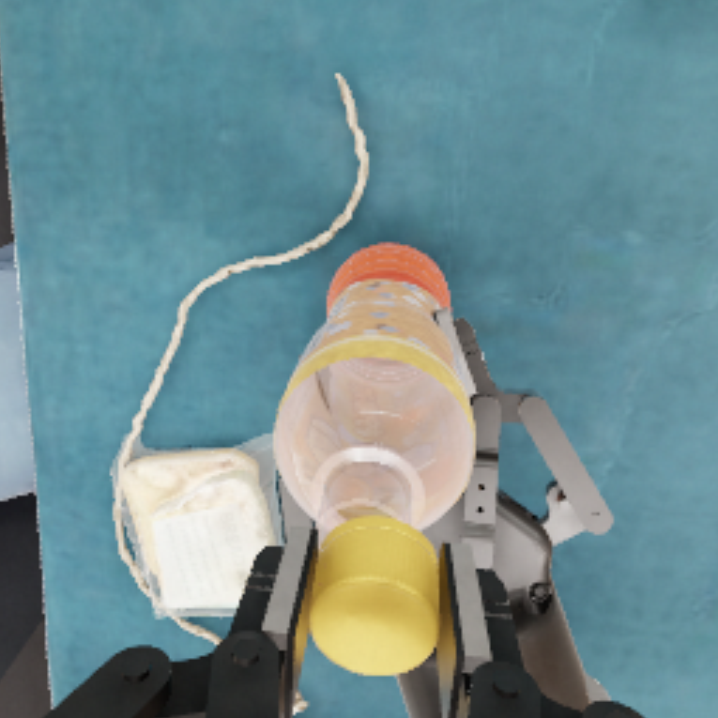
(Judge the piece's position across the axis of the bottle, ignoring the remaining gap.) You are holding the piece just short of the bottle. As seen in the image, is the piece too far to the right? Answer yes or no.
Yes

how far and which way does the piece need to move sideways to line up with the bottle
4.2 mm left

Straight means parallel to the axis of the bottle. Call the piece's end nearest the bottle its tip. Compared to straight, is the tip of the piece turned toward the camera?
Yes

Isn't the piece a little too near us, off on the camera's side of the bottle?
No
